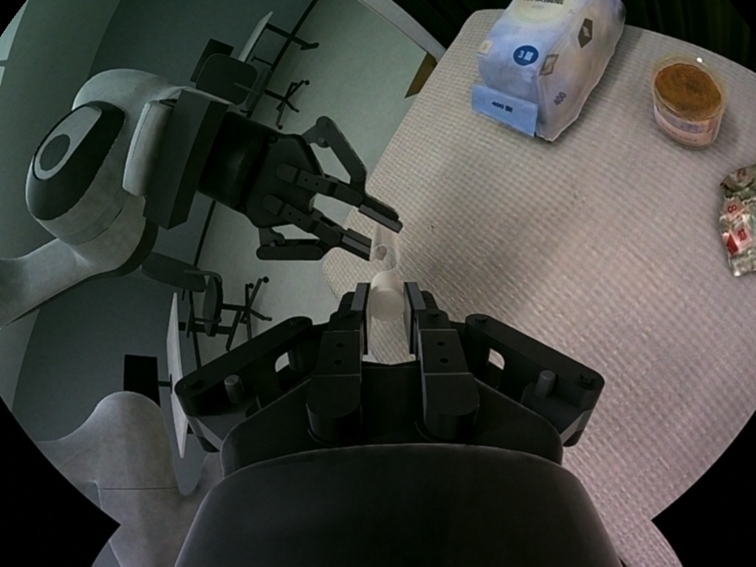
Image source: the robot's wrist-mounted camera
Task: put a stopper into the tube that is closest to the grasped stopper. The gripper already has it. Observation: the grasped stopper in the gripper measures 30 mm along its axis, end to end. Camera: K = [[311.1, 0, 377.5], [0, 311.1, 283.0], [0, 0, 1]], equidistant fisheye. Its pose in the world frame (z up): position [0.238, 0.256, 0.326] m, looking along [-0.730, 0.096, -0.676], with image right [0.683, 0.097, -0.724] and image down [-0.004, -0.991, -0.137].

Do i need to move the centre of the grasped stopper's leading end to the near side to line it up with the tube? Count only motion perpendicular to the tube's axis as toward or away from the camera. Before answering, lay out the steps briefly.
Leading end at [386, 283], tube at [384, 258]
Gap along the axis ≈ 23.8 mm
Pushed straight in, it lands at [385, 268]
Its miss has a component of 10.3 px to the far side
Scale that way ≈ 1.42 px/mm
Offset = 10.3 / 1.42 = 7.3 mm
So: Yes
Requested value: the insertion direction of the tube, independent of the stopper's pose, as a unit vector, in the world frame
[-0.66, 0.48, -0.58]
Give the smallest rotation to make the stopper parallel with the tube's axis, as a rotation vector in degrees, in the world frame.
[0, 0, 0]
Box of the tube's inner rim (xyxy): [371, 245, 398, 271]
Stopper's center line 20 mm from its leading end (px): [386, 297]
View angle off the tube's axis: 19°
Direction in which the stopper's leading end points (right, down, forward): [0.01, -0.39, 0.92]
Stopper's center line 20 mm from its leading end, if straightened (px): [386, 297]
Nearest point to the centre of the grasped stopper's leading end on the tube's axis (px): [385, 271]
